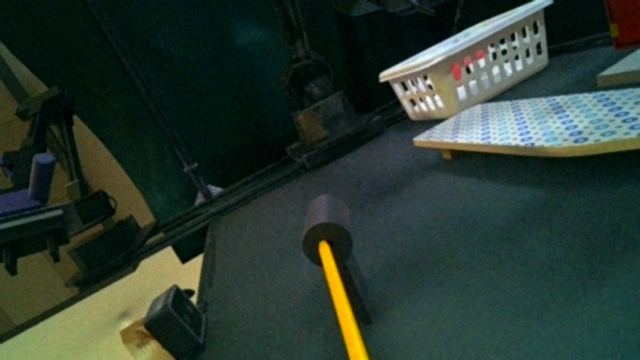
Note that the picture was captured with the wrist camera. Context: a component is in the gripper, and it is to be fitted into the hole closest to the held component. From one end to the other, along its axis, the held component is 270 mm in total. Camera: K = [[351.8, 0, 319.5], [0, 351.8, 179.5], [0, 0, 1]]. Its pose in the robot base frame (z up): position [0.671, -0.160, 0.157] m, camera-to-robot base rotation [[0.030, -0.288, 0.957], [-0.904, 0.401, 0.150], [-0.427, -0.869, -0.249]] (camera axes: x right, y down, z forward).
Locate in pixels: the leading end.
x=322, y=241

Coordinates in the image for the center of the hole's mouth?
x=327, y=245

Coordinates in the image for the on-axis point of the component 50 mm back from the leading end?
x=337, y=289

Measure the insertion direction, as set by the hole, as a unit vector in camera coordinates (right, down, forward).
[0.03, -0.29, 0.96]

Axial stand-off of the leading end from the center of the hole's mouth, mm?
1.1 mm

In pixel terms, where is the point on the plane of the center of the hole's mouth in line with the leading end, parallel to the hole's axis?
x=322, y=240

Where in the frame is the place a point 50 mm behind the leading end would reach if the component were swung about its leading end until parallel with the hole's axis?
x=319, y=289

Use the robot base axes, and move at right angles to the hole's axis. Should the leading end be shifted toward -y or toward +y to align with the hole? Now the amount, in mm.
-y, 1.6 mm

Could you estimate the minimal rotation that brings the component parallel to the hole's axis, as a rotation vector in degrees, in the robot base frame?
[0, 5, -9]

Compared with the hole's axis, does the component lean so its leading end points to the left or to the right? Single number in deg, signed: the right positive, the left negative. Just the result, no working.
-10

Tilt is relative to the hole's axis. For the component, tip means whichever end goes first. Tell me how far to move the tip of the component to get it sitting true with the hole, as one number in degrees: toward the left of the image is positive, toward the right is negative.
-10°

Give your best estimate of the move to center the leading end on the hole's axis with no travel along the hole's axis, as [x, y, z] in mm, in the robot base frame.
[0.0, -1.6, -4.1]

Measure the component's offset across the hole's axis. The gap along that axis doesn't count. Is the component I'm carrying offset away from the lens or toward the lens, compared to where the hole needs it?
It's offset toward the lens.

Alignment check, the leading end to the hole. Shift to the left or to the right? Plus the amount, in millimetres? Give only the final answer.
Right, 3.3 mm

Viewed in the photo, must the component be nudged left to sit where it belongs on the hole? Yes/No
No
